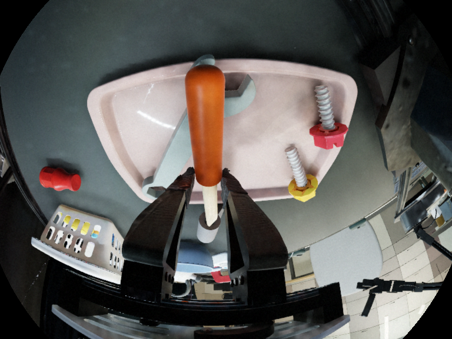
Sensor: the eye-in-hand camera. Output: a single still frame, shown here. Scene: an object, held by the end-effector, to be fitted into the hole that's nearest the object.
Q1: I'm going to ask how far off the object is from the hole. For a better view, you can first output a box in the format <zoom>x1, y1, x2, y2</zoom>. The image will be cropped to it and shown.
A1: <zoom>160, 170, 260, 270</zoom>
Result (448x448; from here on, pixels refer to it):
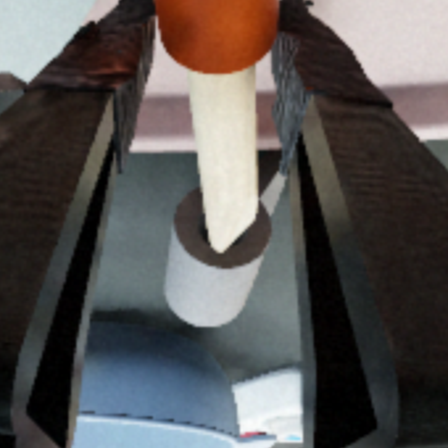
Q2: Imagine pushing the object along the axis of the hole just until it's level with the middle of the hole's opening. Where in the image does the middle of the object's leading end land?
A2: (231, 238)
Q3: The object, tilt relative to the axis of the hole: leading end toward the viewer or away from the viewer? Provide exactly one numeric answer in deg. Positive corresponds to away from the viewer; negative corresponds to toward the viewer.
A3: 2.6
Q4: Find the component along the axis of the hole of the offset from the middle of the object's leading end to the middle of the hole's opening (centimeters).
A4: 0.33 cm
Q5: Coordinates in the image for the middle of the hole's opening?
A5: (223, 224)
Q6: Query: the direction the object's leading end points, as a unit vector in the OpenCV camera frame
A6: [-0.04, 0.68, 0.73]
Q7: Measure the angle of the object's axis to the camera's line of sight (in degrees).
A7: 25.4°
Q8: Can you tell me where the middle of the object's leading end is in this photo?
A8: (233, 232)
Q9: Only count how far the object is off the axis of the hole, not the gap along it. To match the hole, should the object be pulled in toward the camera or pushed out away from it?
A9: Pushed out
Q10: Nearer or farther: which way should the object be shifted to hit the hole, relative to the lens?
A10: Farther
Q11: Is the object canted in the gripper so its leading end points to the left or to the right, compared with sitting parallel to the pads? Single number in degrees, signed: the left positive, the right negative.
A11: -7.3
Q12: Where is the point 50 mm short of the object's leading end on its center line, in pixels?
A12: (224, 123)
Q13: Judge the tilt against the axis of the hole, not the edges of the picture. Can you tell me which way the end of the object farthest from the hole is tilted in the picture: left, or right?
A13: Left
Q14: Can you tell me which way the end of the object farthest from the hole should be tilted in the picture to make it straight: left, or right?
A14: Right
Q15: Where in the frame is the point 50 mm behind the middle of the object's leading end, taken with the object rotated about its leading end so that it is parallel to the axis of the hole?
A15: (266, 123)
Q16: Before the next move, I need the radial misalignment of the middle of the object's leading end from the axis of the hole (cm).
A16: 0.44 cm
